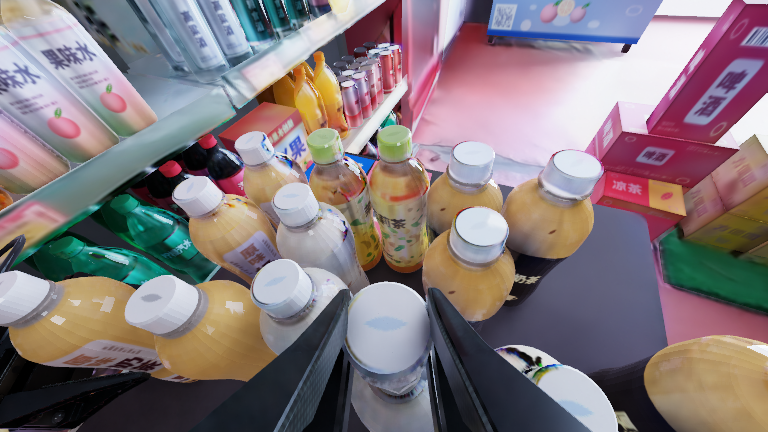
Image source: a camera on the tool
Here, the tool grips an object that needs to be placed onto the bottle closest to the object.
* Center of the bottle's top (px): (394, 358)
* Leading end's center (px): (389, 339)
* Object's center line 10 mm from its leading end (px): (387, 331)
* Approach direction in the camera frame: [0.08, 0.61, 0.79]
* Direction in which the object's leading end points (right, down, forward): [0.07, 0.65, 0.76]
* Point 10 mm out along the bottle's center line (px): (393, 354)
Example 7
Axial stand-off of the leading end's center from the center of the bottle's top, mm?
Can't tell exactly from nearly end-on: roughly 23 to 38 mm. A look from the side would settle it.
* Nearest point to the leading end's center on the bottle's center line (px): (390, 344)
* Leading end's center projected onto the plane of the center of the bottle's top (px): (393, 355)
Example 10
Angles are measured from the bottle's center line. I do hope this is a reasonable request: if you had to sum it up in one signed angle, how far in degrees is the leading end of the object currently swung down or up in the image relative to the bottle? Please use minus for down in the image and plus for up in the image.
-3°
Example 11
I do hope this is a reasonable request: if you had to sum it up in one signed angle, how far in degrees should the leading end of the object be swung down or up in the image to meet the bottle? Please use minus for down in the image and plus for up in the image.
+3°
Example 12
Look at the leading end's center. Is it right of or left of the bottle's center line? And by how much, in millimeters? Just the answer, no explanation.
1 mm left
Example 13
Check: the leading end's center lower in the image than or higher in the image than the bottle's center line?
Higher
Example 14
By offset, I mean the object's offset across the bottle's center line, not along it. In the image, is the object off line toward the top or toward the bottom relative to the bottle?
Toward the top
